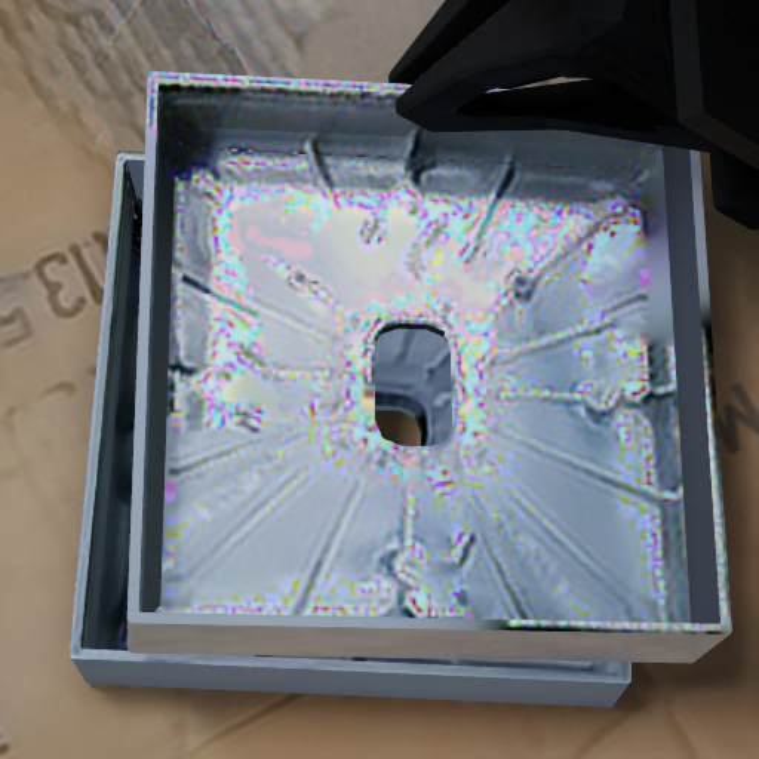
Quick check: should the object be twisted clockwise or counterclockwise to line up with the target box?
clockwise
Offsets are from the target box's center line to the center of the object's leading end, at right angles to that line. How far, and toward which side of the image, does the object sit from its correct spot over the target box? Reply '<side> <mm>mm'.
right 11.7mm
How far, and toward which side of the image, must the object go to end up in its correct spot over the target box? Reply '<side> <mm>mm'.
left 11.7mm
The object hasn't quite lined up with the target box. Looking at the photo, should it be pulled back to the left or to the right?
It should be pulled back to the left.
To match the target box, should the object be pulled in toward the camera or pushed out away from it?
Pulled in
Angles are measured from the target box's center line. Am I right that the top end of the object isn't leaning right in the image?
No
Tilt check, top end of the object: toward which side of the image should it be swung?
Left
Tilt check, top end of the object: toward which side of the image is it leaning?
Right
